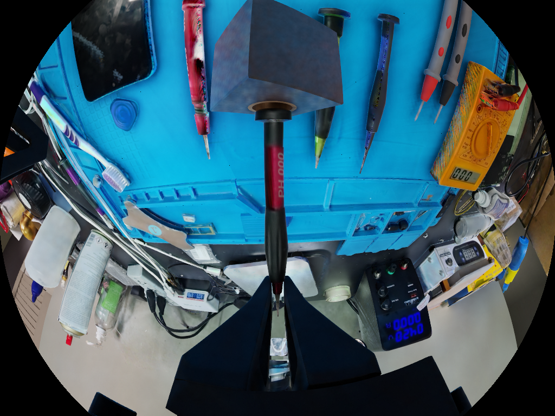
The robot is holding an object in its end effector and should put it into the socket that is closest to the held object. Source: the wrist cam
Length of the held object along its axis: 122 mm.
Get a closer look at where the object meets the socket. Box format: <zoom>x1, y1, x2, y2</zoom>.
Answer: <zoom>150, 40, 350, 240</zoom>
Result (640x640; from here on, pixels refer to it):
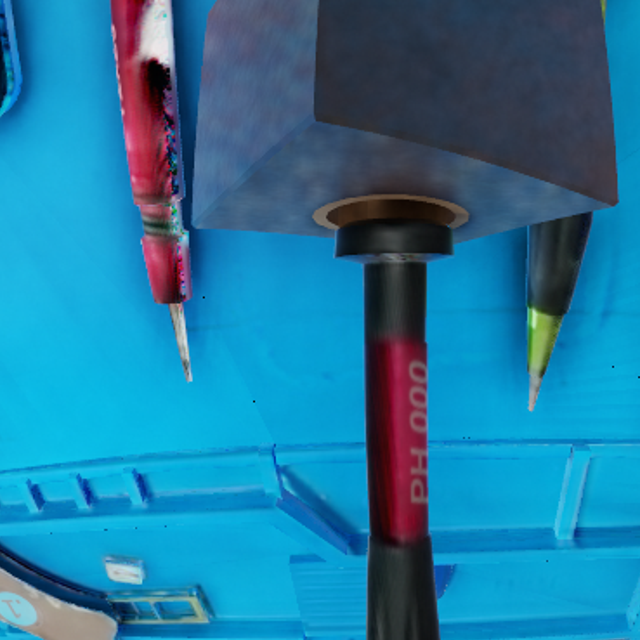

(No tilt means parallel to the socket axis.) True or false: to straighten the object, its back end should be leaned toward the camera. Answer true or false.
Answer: true

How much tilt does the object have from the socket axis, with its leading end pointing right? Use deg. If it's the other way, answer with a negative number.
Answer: -1

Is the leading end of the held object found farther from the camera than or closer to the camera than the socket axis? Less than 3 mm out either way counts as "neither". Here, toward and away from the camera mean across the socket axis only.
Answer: Closer

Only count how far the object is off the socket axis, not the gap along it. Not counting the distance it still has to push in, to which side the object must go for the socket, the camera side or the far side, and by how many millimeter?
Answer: To the far side, 3.6 mm.

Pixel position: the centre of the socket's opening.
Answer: (390, 217)

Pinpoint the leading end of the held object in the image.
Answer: (393, 223)

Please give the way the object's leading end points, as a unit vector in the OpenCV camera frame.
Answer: [-0.02, -0.92, -0.39]

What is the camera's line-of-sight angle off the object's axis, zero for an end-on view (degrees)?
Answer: 84

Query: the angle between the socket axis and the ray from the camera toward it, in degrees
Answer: 74

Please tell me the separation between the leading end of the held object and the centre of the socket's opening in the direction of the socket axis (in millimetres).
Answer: 1.8

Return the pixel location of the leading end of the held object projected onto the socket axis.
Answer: (390, 230)

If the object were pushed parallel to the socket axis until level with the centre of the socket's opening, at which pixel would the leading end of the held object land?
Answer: (393, 209)
